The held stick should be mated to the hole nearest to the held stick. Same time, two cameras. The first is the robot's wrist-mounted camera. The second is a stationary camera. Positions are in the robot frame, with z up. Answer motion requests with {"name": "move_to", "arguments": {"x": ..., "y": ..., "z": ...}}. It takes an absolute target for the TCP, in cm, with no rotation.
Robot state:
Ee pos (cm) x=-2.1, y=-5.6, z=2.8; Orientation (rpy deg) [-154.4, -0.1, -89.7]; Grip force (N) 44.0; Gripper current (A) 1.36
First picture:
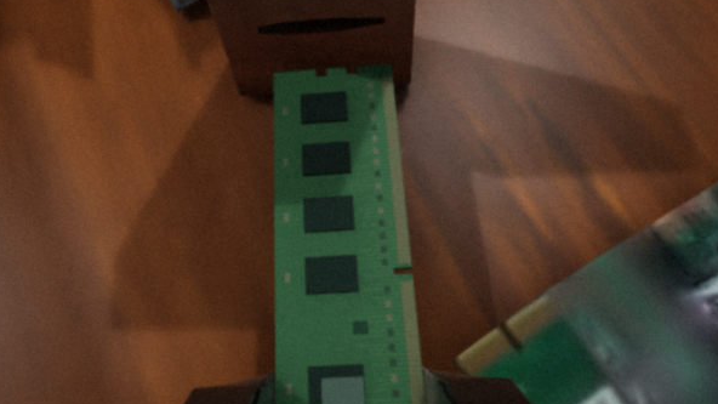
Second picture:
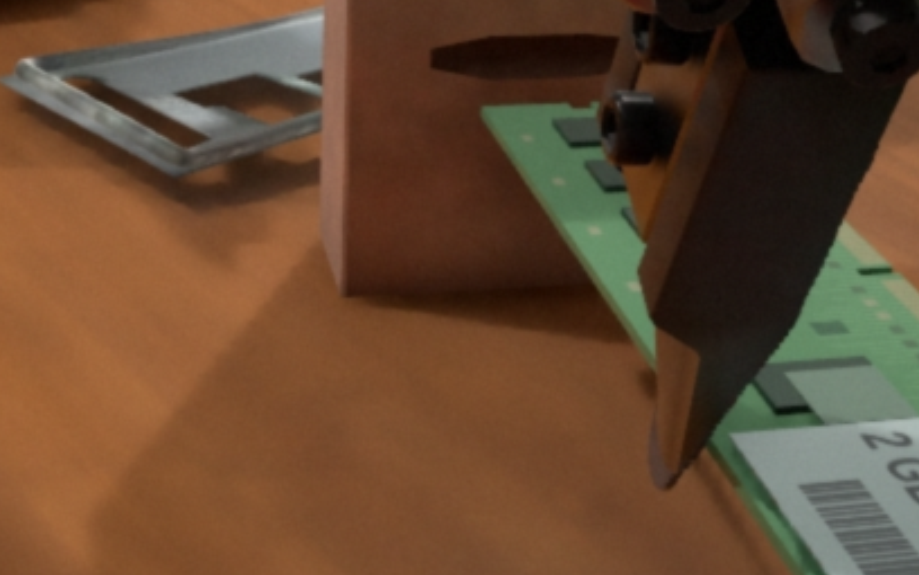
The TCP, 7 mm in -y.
{"name": "move_to", "arguments": {"x": -2.1, "y": -6.3, "z": 2.8}}
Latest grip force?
44.0 N
